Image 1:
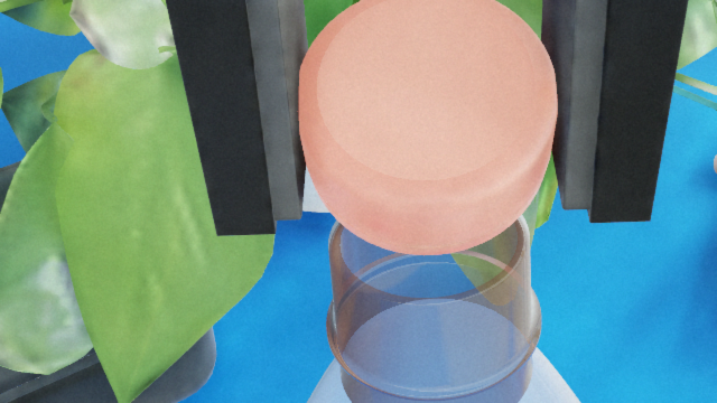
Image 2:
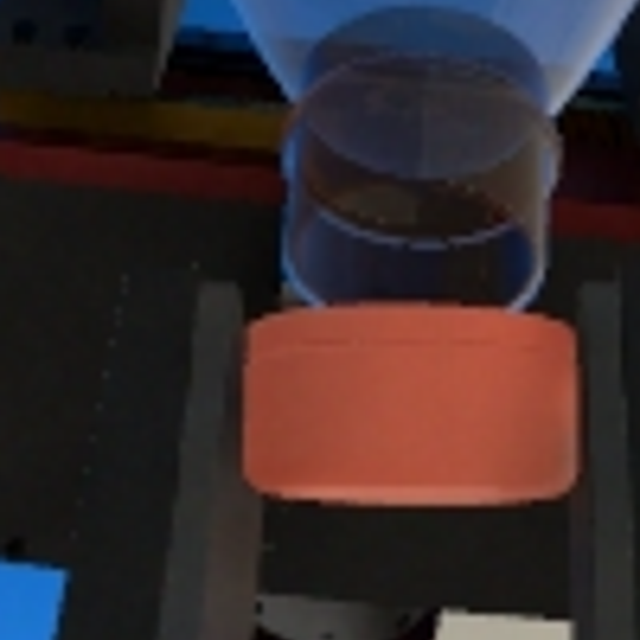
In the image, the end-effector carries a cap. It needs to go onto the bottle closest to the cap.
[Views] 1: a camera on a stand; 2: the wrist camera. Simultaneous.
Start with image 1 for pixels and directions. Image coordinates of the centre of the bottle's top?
(428, 237)
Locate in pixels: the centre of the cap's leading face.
(426, 147)
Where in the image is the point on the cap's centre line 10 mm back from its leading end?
(425, 106)
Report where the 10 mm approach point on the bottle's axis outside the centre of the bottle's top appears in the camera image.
(425, 173)
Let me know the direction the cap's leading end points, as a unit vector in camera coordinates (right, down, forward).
[0.06, 0.44, 0.90]
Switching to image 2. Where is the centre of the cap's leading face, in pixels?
(412, 329)
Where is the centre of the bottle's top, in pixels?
(414, 263)
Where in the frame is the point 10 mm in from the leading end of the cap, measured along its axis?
(410, 440)
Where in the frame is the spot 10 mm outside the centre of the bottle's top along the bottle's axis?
(409, 349)
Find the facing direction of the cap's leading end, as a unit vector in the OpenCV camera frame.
[0.03, -0.97, 0.24]
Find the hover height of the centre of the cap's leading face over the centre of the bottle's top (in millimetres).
11 mm
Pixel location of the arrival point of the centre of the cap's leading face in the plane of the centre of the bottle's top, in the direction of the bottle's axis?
(416, 235)
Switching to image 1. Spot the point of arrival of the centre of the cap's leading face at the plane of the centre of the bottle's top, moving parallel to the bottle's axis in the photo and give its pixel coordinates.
(430, 216)
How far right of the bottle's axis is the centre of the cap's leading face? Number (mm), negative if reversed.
0
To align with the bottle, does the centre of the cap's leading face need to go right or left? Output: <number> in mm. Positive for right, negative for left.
0
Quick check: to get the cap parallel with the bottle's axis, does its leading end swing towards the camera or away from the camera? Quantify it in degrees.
Towards, 26 degrees
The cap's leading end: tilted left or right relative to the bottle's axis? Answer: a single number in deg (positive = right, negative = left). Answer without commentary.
-1
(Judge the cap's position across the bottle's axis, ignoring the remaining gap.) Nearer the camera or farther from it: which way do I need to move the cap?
Nearer the camera.
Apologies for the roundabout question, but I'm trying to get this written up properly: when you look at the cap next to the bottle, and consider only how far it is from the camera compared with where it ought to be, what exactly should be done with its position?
Move it closer to the camera
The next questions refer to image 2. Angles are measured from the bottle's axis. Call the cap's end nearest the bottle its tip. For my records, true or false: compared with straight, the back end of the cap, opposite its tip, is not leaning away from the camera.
False
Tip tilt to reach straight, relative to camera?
26° away from the camera.
